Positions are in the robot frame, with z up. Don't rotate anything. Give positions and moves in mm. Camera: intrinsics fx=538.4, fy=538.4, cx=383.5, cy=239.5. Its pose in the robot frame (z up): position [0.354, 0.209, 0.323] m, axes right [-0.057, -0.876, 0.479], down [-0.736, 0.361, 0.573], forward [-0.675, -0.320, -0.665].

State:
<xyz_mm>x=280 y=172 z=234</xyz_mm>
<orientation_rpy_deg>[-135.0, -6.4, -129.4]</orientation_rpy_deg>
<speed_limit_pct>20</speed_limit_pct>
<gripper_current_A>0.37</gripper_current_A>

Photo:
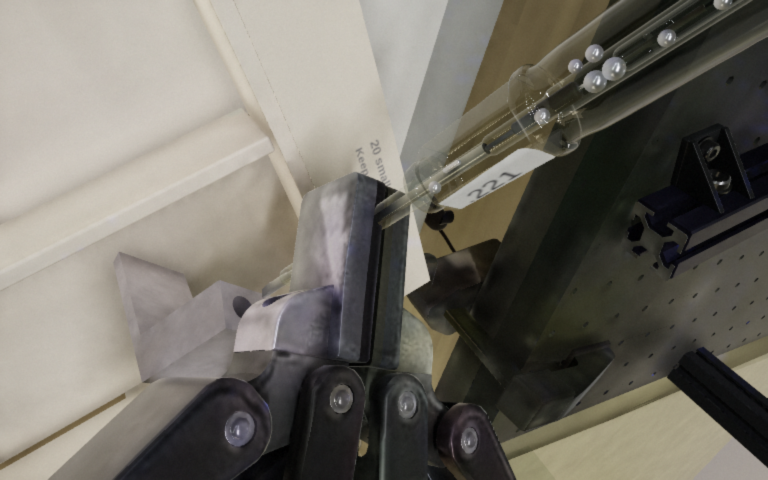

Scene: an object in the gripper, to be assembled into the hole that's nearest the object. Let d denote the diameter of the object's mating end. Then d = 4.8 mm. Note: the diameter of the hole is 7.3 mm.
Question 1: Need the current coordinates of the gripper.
x=280 y=172 z=234
